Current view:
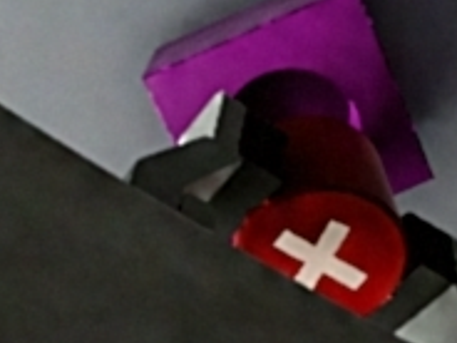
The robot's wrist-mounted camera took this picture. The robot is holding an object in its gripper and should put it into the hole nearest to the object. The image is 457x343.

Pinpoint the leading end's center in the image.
x=309, y=181

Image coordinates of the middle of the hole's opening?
x=290, y=137

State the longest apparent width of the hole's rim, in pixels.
142 px

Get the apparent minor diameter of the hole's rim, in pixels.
134 px

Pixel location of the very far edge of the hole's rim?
x=304, y=201

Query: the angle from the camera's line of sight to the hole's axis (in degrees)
18 deg

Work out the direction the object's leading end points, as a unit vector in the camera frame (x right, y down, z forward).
[-0.03, -0.33, 0.94]

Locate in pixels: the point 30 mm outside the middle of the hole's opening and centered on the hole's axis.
x=300, y=187

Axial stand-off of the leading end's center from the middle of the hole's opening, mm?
13.1 mm

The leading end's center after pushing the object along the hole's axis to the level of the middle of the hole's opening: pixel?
x=304, y=160

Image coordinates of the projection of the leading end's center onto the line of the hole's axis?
x=294, y=157

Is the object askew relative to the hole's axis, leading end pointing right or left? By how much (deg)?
right, 2 deg

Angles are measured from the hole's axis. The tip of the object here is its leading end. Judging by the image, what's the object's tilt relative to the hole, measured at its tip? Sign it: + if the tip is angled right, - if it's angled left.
2°

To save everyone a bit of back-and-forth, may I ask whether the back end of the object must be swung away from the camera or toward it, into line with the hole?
Toward

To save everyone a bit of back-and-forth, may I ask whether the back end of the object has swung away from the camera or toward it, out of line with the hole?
Away

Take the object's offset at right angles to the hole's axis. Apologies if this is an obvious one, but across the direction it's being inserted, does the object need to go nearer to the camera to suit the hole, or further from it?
nearer
